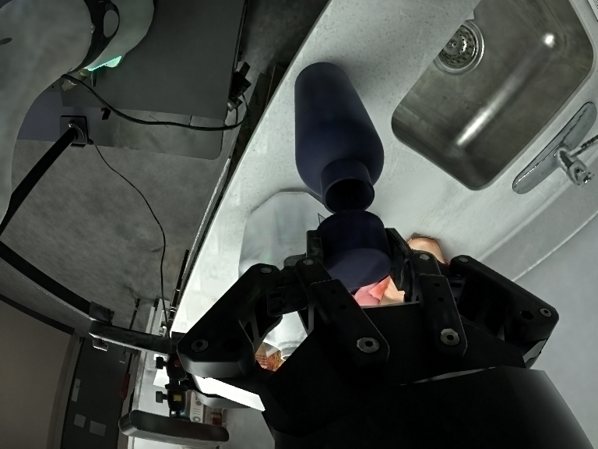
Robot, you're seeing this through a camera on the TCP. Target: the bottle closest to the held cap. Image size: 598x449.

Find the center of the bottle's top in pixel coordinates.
(348, 197)

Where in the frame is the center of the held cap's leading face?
(350, 233)

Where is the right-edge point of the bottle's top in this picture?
(374, 192)

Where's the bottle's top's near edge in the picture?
(344, 176)

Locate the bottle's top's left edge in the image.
(322, 202)

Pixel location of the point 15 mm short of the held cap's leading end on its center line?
(353, 253)

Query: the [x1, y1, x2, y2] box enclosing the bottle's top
[322, 176, 374, 216]

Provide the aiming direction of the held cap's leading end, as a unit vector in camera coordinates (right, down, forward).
[-0.01, -0.75, 0.66]

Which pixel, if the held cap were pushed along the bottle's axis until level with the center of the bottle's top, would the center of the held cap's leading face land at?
(343, 198)

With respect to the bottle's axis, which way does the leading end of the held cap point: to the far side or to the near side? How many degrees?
1.3 degrees to the near side
